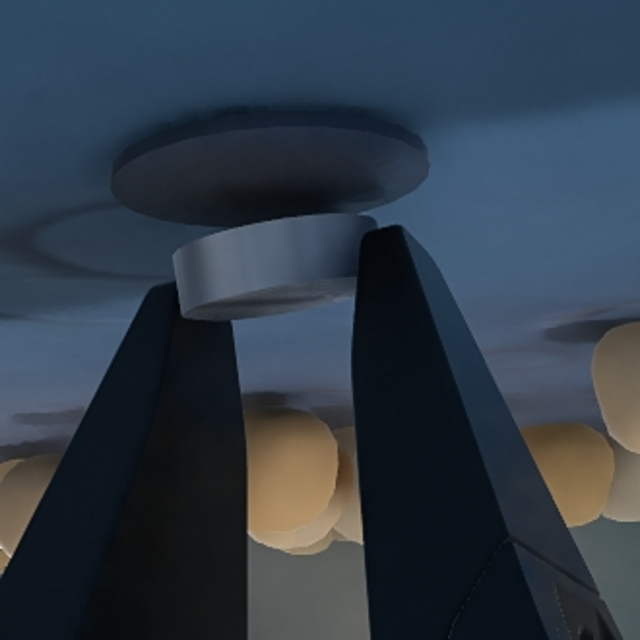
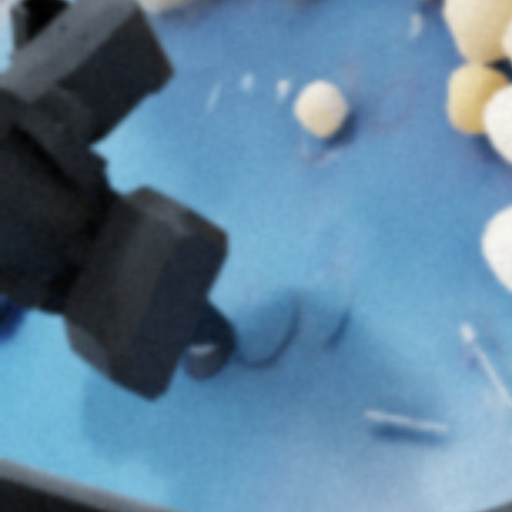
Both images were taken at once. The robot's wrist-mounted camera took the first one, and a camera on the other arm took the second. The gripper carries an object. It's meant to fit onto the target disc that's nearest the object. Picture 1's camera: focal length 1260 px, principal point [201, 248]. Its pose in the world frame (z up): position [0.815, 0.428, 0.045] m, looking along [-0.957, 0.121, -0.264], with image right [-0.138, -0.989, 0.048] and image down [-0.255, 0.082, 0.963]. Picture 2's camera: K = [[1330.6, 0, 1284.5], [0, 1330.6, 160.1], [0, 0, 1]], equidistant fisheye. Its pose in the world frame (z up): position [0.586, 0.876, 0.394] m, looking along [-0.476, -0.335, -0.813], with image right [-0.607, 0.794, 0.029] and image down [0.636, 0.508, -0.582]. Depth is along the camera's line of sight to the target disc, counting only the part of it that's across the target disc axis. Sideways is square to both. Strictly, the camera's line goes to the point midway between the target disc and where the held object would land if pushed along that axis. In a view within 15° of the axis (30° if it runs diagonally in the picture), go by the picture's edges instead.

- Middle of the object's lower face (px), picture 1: [274, 240]
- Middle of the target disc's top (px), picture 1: [269, 183]
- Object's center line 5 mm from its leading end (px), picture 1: [283, 291]
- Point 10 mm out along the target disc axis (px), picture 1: [275, 286]
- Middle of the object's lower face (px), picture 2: [208, 333]
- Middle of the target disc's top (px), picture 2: [206, 346]
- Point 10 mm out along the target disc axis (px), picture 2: [192, 334]
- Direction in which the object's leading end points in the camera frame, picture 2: [-0.01, 0.68, 0.73]
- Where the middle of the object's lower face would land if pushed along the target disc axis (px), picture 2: [214, 338]
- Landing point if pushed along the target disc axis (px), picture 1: [271, 198]
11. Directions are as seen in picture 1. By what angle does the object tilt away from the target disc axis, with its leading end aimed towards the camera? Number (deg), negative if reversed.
4.8
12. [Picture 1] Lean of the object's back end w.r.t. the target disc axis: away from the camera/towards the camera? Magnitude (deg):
Away, 4.8 degrees
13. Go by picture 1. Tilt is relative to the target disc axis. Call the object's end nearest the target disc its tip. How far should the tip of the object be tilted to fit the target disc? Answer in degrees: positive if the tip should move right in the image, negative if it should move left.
+6.0°
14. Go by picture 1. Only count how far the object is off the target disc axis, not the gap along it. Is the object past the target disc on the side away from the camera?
Yes
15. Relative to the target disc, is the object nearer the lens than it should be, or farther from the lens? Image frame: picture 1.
Farther
